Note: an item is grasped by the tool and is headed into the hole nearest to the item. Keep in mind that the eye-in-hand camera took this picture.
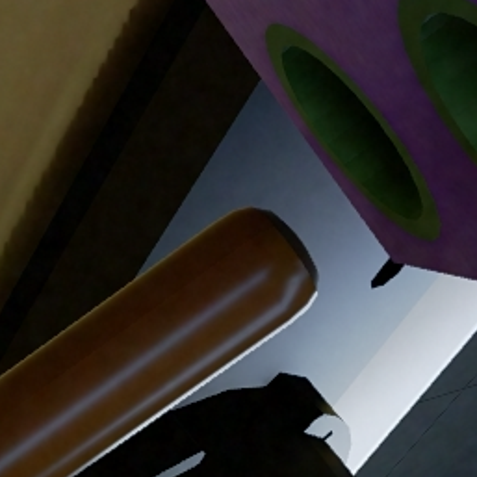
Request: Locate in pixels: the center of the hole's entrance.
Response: (350, 133)
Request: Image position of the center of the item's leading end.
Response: (297, 240)
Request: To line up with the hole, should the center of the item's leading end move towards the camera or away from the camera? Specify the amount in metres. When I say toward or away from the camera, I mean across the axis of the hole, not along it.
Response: towards, 0.0057 m
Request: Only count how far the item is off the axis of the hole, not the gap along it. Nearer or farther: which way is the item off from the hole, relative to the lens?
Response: Farther
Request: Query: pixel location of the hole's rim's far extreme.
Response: (330, 149)
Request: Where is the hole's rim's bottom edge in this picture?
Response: (418, 219)
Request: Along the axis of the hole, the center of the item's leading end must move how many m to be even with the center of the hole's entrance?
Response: 0.0046 m
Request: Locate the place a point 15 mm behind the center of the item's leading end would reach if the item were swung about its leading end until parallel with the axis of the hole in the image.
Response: (85, 397)
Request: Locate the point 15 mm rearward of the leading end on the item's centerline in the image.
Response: (82, 393)
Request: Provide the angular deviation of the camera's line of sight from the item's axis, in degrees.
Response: 80.4°
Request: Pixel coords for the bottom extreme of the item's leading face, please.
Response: (333, 288)
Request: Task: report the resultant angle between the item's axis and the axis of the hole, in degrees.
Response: 1.1°
